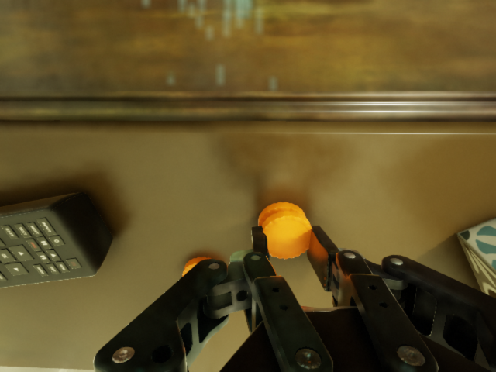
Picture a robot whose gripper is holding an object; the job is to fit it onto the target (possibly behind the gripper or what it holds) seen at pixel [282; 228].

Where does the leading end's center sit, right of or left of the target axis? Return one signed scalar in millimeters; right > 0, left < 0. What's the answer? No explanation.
1.4
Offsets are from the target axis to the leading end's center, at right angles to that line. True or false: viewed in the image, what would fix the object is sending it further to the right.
False
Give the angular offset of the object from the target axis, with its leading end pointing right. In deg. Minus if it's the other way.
-4
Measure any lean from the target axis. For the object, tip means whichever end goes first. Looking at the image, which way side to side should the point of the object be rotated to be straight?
Right
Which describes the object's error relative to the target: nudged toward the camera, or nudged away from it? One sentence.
It's nudged toward the camera.
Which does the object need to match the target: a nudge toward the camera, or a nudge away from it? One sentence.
It needs a nudge away from the camera.
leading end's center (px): (285, 232)
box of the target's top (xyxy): [258, 207, 307, 246]
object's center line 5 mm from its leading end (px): (286, 237)
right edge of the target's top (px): (307, 225)
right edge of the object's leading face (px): (311, 228)
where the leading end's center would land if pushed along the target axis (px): (284, 225)
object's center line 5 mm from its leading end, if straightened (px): (286, 237)
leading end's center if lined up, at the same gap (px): (283, 234)
